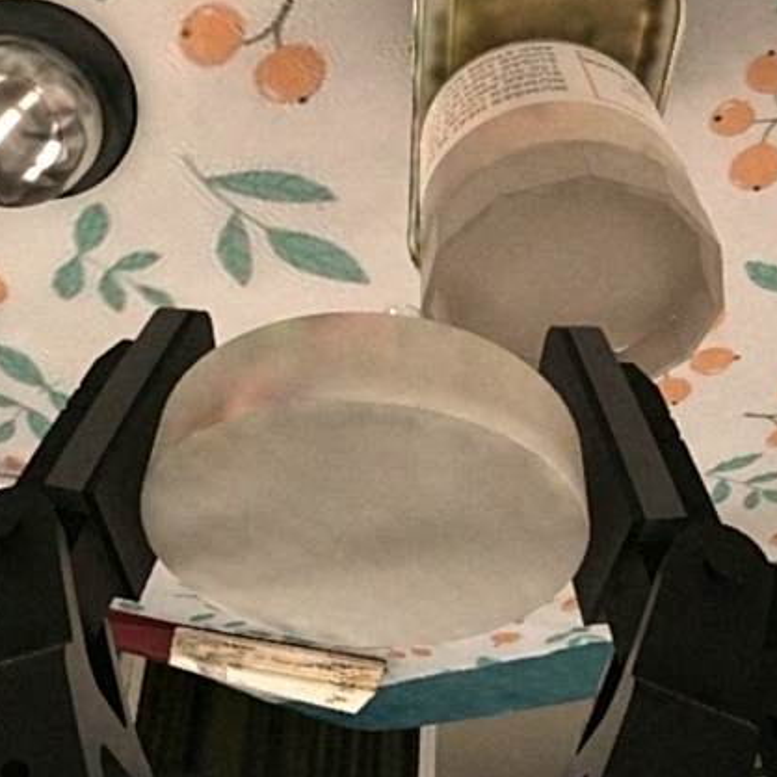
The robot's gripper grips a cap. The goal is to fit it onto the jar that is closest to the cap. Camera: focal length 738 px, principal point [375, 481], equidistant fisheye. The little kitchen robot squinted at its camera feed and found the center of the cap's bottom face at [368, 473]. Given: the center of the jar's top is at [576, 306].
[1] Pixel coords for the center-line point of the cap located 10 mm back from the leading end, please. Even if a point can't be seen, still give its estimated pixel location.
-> [363, 537]
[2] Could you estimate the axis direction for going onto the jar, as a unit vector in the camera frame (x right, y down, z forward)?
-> [0.05, -0.84, 0.55]
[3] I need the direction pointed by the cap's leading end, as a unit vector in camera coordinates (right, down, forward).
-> [0.06, -0.80, 0.60]
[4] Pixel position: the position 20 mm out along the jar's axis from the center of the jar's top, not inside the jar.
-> [594, 405]
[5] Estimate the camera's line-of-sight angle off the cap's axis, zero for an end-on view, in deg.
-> 53
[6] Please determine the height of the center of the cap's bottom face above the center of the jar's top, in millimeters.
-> 30.6
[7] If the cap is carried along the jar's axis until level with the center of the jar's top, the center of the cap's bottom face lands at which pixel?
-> [378, 310]
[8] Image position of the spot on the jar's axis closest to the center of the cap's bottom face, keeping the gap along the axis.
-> [604, 469]
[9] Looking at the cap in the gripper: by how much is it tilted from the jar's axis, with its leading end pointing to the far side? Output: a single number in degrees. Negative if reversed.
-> 4
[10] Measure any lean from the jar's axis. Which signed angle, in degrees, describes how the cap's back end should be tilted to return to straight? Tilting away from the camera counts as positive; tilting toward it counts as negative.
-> +4°
